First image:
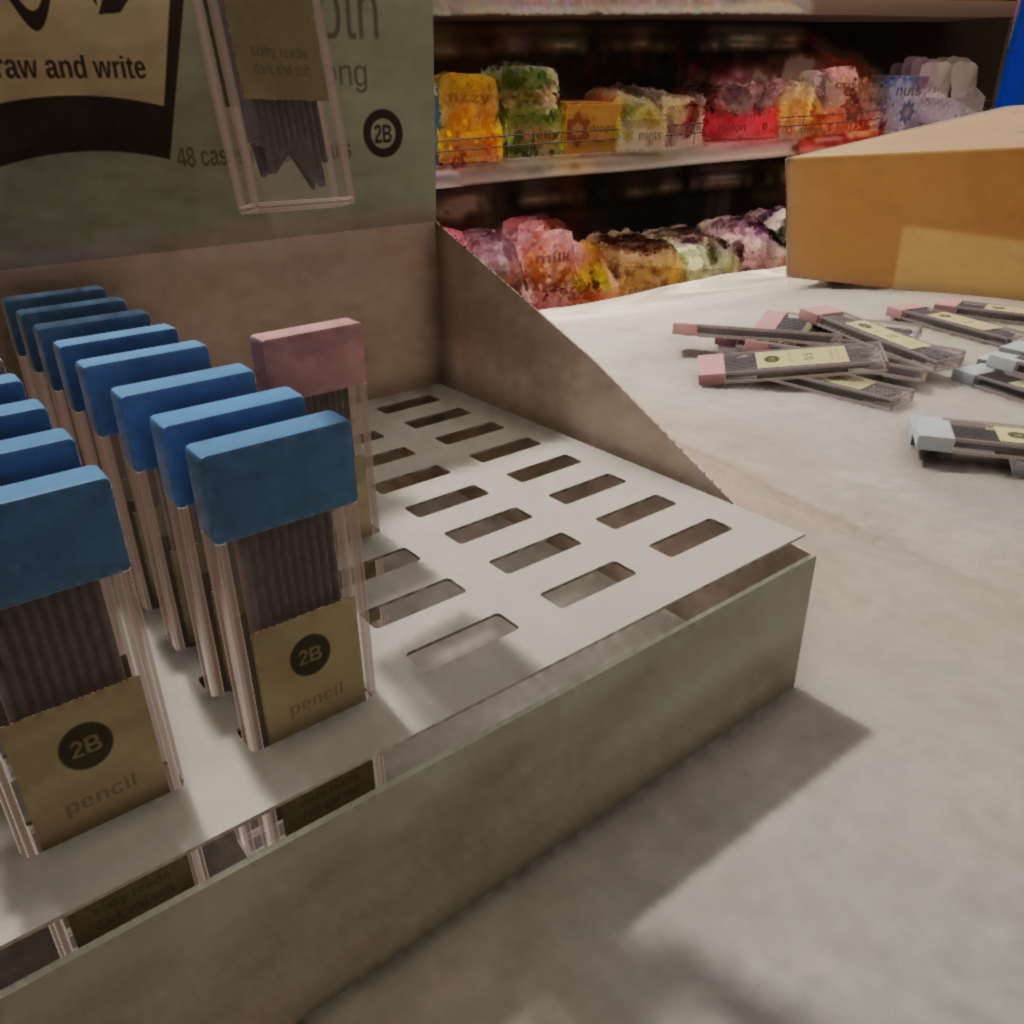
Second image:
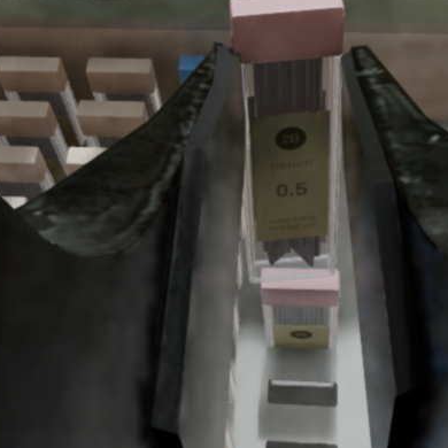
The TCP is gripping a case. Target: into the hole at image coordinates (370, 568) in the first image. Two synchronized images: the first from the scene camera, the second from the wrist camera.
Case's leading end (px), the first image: (299, 209)
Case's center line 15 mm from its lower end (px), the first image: (277, 99)
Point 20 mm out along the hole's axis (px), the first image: (360, 464)
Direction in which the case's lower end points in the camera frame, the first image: [0.14, 0.95, 0.30]
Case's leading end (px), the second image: (291, 269)
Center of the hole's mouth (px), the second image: (302, 392)
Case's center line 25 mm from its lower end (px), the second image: (289, 193)
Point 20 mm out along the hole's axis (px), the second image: (301, 367)
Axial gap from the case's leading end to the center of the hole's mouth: 59.4 mm
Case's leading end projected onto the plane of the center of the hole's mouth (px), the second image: (295, 360)
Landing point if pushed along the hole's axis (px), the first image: (340, 555)
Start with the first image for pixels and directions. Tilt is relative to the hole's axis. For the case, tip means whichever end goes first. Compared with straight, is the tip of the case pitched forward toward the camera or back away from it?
The tip is pitched forward toward the camera.
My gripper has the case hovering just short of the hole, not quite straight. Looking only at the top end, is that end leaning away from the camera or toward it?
Away from the camera.
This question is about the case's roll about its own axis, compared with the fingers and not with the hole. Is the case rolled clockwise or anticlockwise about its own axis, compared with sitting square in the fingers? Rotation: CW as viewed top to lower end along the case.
Anticlockwise
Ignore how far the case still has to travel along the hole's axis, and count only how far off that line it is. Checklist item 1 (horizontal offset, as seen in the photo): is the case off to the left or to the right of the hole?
Left
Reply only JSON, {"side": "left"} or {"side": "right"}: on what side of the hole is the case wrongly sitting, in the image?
{"side": "left"}
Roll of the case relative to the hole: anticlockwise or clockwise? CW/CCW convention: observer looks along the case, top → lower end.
Anticlockwise
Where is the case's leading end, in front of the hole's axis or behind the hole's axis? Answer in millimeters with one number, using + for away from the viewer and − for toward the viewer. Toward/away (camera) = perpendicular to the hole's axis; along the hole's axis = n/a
6.0
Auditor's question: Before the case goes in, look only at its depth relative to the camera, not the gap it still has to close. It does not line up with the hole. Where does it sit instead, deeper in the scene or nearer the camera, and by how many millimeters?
Deeper in the scene, 6.0 mm
